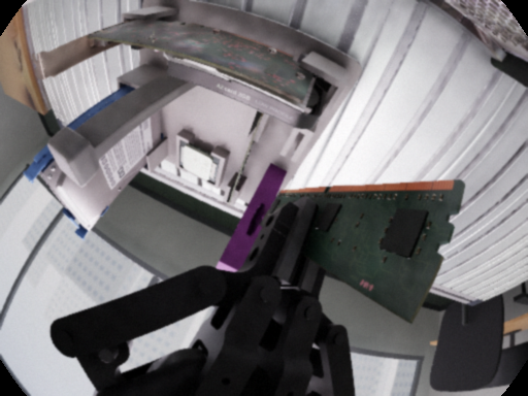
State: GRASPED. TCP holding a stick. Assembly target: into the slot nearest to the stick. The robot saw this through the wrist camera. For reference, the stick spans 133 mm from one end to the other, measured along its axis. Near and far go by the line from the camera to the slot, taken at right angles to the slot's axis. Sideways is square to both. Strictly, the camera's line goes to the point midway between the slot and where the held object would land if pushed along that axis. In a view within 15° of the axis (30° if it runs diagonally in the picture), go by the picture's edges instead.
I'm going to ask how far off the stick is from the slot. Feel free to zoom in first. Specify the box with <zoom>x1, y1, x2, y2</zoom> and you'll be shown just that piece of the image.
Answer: <zoom>130, 40, 410, 320</zoom>
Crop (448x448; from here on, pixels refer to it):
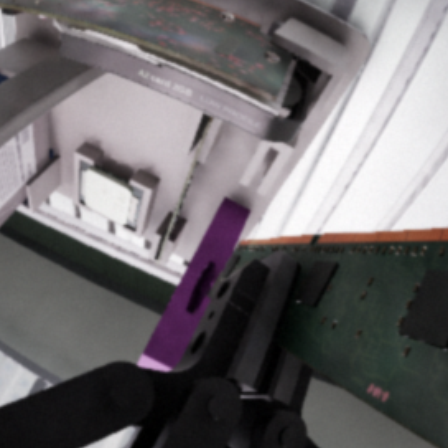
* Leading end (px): (224,268)
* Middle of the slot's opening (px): (202,286)
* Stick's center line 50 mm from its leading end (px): (262,276)
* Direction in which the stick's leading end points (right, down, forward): [-0.22, -0.01, 0.98]
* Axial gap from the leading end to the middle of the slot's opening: 26.9 mm
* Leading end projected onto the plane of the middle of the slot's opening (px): (207,293)
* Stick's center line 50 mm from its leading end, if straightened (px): (272,199)
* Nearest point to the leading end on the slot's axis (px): (218,260)

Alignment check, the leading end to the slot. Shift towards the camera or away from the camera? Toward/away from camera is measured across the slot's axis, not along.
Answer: Away

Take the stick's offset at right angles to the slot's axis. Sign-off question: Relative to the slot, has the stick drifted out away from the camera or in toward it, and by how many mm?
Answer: In toward the camera, 1.9 mm

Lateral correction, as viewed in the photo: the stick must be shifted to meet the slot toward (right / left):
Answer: Left

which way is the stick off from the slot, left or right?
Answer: right

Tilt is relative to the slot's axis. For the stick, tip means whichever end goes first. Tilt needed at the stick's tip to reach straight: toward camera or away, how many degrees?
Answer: Toward, 31°

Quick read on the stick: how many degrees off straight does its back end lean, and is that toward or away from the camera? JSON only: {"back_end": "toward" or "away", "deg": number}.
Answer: {"back_end": "toward", "deg": 31}
